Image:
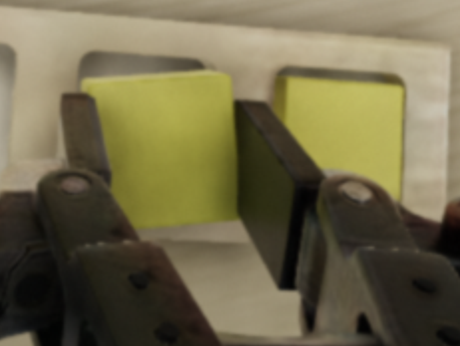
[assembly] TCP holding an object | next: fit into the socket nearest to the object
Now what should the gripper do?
Twist the object 8.3° clockwise, as seen from its rear end. Then push it straight in.
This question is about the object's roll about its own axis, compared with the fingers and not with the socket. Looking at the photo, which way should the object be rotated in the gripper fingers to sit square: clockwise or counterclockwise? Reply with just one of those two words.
clockwise
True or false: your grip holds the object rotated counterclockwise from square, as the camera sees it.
True
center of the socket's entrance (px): (144, 127)
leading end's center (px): (150, 140)
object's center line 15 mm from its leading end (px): (164, 151)
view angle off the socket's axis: 13.9°
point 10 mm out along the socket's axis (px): (153, 132)
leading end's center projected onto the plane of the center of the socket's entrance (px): (137, 131)
